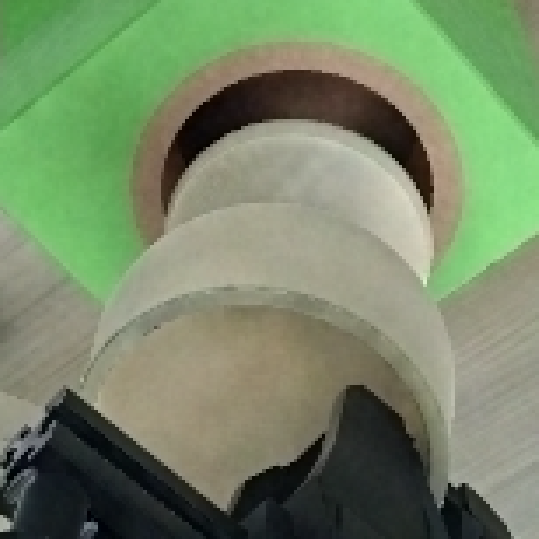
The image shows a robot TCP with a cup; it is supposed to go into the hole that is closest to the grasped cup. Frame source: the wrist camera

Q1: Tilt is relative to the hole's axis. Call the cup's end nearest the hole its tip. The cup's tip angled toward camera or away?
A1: away
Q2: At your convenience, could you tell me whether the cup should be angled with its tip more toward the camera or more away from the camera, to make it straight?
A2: Toward
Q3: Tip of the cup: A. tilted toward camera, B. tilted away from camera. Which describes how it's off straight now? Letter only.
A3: B
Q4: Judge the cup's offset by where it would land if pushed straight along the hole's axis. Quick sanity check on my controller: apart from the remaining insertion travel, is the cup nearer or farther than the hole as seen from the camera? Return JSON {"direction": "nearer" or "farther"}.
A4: {"direction": "farther"}
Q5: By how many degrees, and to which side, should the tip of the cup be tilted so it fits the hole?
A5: 5° to the left
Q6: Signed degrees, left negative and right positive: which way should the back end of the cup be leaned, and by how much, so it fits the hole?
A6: +5°
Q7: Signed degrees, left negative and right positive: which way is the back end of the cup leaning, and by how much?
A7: -5°
